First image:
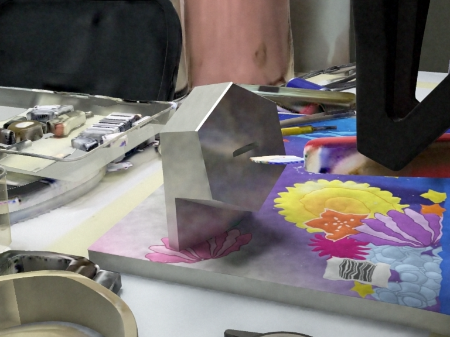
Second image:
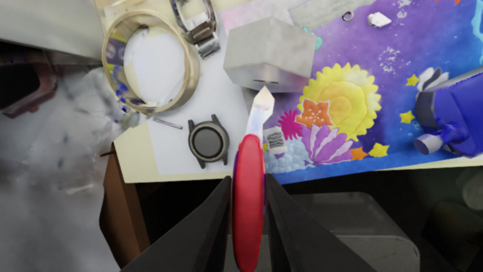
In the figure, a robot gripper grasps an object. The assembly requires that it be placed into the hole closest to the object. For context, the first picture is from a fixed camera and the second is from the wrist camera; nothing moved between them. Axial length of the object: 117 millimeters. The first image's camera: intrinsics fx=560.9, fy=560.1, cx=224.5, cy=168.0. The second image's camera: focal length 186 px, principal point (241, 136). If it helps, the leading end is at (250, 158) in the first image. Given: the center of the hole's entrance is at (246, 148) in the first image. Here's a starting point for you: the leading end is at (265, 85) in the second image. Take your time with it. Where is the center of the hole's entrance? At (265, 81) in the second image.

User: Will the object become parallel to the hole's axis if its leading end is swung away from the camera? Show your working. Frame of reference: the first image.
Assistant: If it were straight, the object would be seen about 47° from end-on
It's seen about 51° from end-on
Its back end leans 51 - 47 = 4° away from the camera, so its leading end points towards the camera
Answer: Yes
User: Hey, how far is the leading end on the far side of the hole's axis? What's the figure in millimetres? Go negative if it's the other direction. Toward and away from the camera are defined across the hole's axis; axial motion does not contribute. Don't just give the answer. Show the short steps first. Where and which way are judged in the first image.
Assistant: The first image: leading end at (250, 158), hole at (246, 148)
The second image: leading end at (265, 85), hole at (265, 81)
Let g be the gap along the axis, d the offset away from the first image's camera, and s the offset downward in the first image
s ≈ 4.1 mm
In the first image it looks 1.5 mm out along the axis: 0.72 g + 0.69 d - 0.01 s = 1.5
In the second image it looks 0.2 mm across the axis (right is positive): 0.98 d - 0.19 s = 0.2
Solving: g = 1.2 mm, d = 1.0 mm
Answer: 1.0
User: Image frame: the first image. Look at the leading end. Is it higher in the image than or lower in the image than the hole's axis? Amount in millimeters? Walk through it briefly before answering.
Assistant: Leading end at (250, 158), hole at (246, 148)
Gap along the axis ≈ 1.2 mm
Pushed straight in, it lands at (247, 158)
Its miss has a component of 10.2 px down in the image
Scale that way ≈ 2.5 px/mm
Offset = 10.2 / 2.5 = 4.1 mm
Answer: Lower, 4.1 mm
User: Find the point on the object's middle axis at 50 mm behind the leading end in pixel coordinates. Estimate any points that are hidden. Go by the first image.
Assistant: (364, 158)
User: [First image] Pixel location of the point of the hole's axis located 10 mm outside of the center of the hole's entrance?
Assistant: (264, 148)
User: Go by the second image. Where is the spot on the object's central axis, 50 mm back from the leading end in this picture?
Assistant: (257, 164)
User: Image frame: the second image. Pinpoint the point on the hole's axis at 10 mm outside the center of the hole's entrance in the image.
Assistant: (262, 97)
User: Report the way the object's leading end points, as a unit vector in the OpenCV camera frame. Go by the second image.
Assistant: [0.09, -1.00, -0.01]
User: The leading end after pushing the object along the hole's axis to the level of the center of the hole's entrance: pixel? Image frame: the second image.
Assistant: (265, 83)
